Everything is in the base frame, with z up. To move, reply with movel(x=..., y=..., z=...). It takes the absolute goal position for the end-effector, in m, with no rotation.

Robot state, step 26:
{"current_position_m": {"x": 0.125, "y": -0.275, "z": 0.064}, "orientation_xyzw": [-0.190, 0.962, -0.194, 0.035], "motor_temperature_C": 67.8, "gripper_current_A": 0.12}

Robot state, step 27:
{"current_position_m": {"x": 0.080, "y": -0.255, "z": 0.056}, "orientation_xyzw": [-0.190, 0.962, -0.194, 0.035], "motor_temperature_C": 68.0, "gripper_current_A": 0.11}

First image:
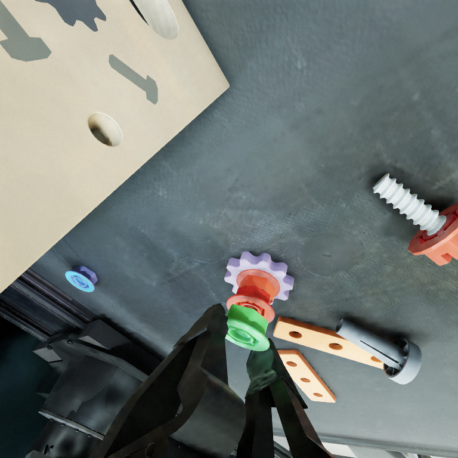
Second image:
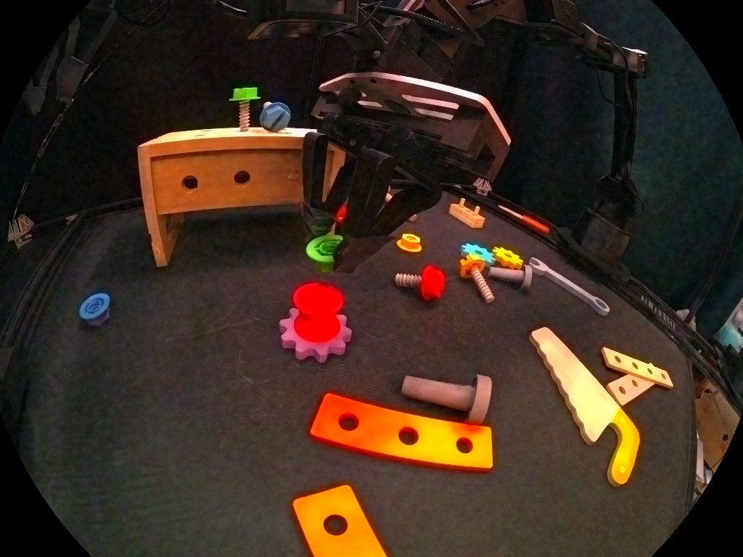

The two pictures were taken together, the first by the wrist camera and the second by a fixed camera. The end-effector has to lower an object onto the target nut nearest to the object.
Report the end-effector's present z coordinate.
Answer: 0.056 m

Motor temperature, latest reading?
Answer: 68.0 C

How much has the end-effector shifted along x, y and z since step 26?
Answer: {"x": -0.045, "y": 0.020, "z": -0.008}

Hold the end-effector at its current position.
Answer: movel(x=0.080, y=-0.255, z=0.056)

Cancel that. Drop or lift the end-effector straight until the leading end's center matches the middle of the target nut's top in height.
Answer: movel(x=0.080, y=-0.255, z=0.039)
